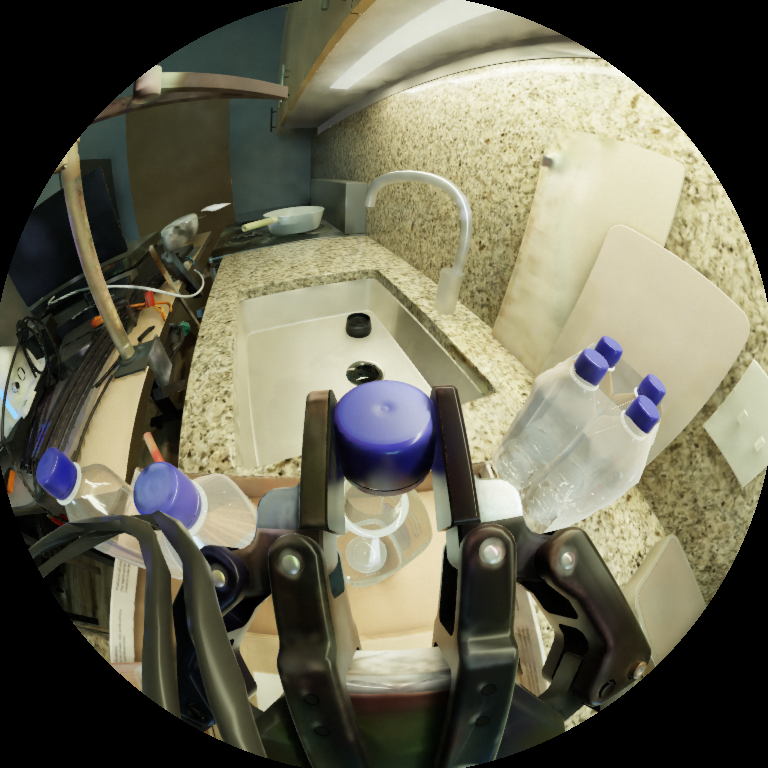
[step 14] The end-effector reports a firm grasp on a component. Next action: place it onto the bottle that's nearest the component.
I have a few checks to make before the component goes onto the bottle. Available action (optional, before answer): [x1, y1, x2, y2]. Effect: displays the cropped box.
[290, 400, 450, 560]
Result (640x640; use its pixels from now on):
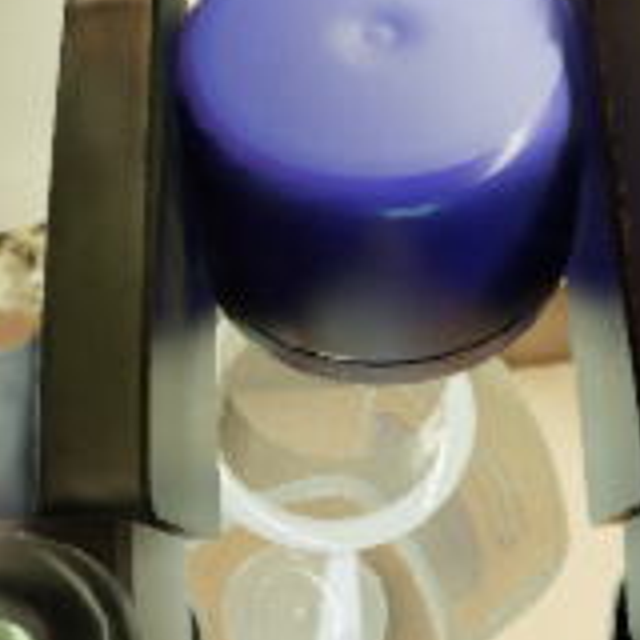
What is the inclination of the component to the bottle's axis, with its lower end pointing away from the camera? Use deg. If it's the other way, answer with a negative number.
-6.6
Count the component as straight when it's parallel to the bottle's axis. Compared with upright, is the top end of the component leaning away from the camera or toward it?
away
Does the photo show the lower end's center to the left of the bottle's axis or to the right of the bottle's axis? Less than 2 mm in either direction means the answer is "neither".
Right
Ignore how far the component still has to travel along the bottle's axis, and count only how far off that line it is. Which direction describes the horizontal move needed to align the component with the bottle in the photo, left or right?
Left
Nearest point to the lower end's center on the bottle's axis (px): [349, 230]
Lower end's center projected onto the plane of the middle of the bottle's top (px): [364, 350]
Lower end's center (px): [384, 232]
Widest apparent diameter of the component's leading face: 368 px
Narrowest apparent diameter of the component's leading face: 291 px
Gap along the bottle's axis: 24 mm
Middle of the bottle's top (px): [336, 349]
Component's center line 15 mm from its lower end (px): [380, 104]
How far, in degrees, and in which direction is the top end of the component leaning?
6.3° to the left
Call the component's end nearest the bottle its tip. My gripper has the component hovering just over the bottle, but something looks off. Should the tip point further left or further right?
Further left.
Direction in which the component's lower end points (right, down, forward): [0.02, 0.79, 0.61]
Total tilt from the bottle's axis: 9.1°
